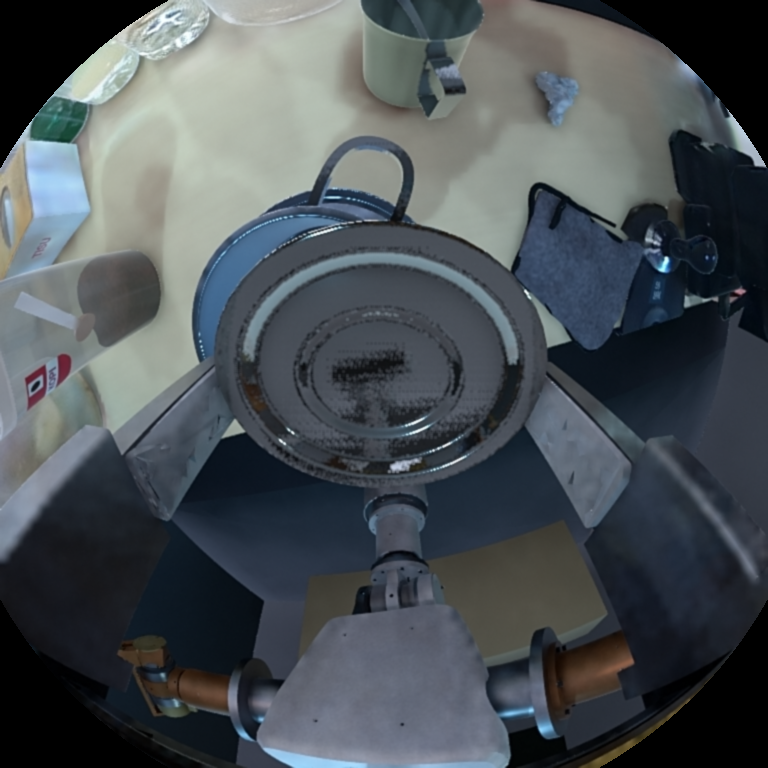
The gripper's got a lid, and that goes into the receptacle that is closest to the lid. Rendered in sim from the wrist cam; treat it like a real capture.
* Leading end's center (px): (380,379)
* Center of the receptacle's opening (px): (303,341)
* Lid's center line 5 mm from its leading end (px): (379,393)
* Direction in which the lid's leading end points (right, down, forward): [0.01, -0.65, 0.76]
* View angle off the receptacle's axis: 23 deg
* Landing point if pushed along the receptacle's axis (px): (379,359)
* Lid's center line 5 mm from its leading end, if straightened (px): (380,389)
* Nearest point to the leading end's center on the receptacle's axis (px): (292,358)

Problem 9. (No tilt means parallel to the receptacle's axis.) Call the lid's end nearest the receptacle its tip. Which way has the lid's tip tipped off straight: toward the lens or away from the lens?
Toward the lens, by 13°.

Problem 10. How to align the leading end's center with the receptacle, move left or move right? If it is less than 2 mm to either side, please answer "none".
Left

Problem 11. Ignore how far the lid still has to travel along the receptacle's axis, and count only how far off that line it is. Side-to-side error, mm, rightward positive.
20.9 mm
